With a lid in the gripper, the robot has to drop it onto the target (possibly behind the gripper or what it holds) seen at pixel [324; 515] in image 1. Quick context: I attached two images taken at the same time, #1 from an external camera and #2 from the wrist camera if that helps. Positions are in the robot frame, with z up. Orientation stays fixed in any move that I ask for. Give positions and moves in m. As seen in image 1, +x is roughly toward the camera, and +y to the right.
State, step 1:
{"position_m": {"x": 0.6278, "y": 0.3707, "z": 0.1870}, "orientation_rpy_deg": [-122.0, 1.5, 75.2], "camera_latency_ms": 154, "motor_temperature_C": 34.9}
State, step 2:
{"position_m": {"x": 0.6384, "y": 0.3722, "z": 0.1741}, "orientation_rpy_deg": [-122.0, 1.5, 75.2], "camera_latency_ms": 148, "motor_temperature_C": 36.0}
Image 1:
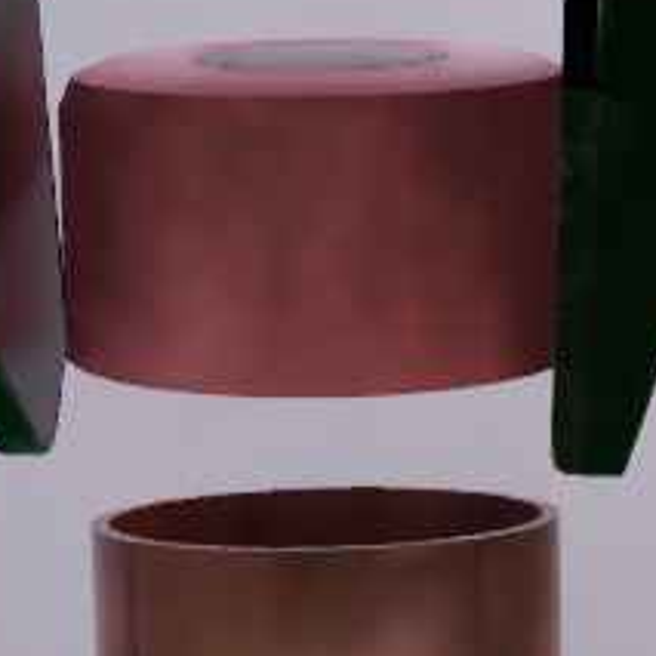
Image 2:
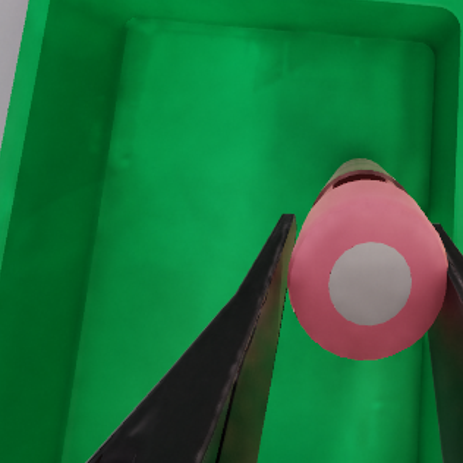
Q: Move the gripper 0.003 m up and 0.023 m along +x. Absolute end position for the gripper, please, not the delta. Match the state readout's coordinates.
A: {"x": 0.6614, "y": 0.3722, "z": 0.1771}
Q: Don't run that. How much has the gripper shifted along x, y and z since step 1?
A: {"x": 0.0106, "y": 0.0015, "z": -0.0129}
